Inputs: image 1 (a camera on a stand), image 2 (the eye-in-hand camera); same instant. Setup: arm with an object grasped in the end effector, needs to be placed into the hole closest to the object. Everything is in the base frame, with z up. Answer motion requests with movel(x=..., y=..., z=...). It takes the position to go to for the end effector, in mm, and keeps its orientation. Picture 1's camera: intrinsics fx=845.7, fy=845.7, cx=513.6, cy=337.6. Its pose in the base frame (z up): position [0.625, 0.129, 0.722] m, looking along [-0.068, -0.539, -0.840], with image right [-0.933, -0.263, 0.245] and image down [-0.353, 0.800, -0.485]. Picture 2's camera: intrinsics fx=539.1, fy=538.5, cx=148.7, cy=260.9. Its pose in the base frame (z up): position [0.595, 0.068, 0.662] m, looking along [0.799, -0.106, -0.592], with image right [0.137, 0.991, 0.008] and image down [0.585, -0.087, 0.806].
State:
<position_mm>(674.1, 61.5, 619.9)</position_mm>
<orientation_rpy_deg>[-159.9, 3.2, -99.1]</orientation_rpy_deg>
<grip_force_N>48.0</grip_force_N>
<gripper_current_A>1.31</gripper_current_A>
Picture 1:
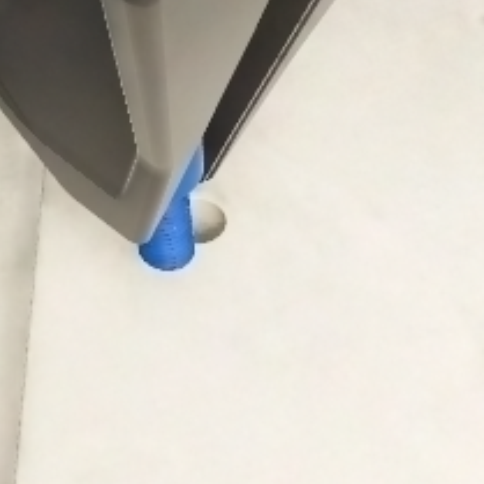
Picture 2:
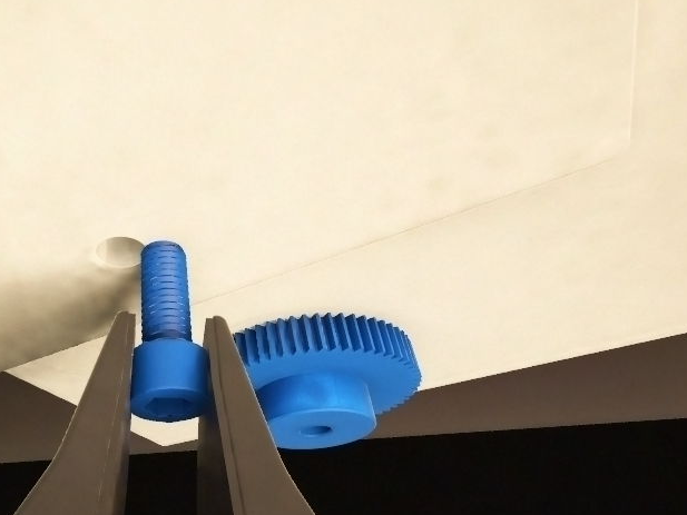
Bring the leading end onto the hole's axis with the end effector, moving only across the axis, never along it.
movel(x=672.9, y=54.1, z=619.9)
